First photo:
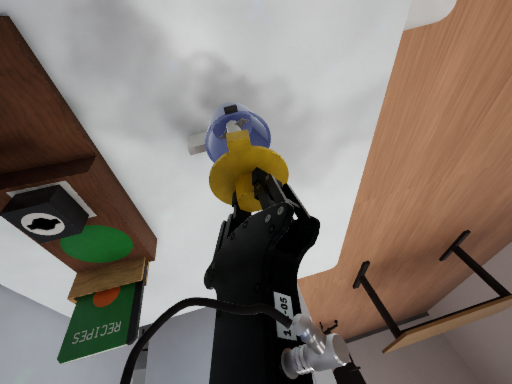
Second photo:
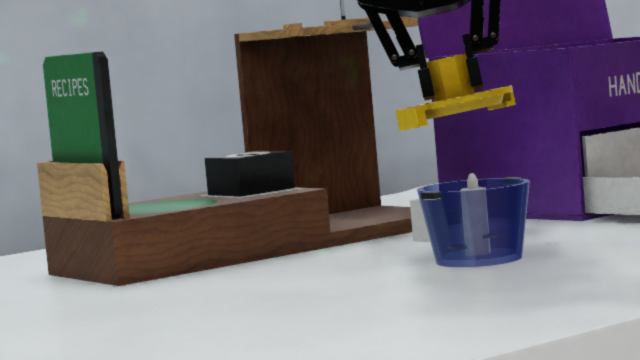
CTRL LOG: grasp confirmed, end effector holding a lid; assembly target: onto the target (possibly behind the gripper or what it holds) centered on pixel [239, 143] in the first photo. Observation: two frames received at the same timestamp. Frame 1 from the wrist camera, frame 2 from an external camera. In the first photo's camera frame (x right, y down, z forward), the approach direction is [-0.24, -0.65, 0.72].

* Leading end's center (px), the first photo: (248, 172)
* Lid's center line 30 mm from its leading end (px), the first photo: (252, 196)
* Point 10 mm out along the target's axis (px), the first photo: (241, 148)
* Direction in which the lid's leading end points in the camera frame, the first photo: [-0.14, -0.72, 0.68]
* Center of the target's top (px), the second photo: (473, 184)
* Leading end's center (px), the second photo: (459, 117)
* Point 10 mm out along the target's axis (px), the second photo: (471, 168)
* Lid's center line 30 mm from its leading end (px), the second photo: (448, 68)
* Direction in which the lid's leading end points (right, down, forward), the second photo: [0.21, 0.98, 0.04]
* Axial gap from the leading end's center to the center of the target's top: 41 mm
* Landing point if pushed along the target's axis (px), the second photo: (464, 186)
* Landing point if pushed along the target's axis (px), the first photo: (239, 149)
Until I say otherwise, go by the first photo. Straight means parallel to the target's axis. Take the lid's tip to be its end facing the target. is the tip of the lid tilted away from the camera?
no
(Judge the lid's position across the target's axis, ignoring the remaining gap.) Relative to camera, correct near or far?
Near
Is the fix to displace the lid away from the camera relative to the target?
No
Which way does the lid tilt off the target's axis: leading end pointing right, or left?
Right
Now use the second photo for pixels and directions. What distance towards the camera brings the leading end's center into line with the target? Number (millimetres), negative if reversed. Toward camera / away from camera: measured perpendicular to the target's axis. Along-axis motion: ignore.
-4
